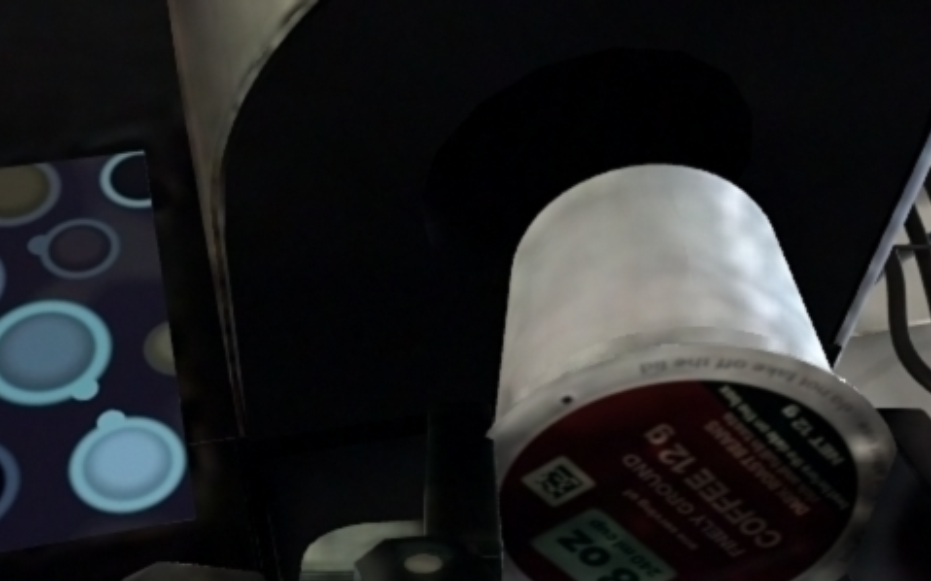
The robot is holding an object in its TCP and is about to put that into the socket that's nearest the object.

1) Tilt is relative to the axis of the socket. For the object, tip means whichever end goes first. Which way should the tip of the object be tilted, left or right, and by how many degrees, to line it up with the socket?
Left, 8 degrees
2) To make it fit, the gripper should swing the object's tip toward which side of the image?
Left
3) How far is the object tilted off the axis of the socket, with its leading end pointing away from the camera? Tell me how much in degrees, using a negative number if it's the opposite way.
16
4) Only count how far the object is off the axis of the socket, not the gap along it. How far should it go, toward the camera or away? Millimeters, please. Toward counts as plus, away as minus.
-19.4 mm
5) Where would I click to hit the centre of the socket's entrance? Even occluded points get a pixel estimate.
[588, 178]
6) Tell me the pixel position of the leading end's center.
[641, 264]
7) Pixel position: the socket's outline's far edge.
[624, 270]
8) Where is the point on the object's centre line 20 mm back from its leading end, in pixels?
[655, 362]
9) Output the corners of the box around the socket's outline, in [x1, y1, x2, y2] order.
[421, 47, 752, 286]
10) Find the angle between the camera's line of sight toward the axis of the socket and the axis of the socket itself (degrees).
51
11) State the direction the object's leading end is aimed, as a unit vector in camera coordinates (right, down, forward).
[0.00, -0.69, 0.72]
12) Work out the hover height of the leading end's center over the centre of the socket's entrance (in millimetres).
33.5
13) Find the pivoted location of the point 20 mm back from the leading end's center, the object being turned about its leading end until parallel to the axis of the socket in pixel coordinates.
[687, 381]
